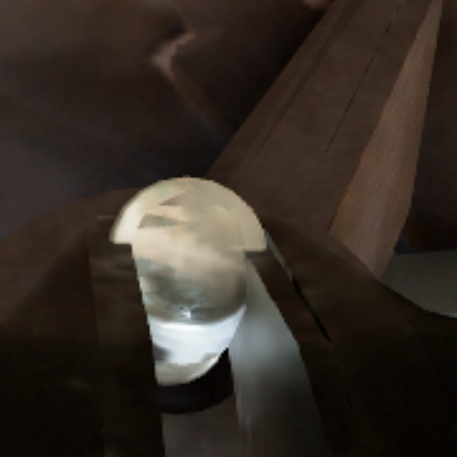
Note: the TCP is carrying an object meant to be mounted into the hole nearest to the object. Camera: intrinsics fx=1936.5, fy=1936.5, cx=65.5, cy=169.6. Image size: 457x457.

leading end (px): [166, 327]
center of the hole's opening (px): [173, 353]
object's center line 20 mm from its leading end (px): [186, 259]
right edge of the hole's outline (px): [250, 356]
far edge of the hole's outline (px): [175, 295]
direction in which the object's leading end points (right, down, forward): [-0.01, 0.29, 0.96]
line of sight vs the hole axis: 40°
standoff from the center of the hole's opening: 2.9 mm
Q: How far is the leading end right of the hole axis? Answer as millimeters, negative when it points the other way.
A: -0.6
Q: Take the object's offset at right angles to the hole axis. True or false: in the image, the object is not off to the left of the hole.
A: False
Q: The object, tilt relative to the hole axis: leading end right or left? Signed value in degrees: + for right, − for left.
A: -3
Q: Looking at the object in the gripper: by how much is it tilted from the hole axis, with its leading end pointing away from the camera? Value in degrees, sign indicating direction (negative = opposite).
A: 28
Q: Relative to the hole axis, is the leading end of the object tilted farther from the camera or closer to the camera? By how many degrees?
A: farther, 28°
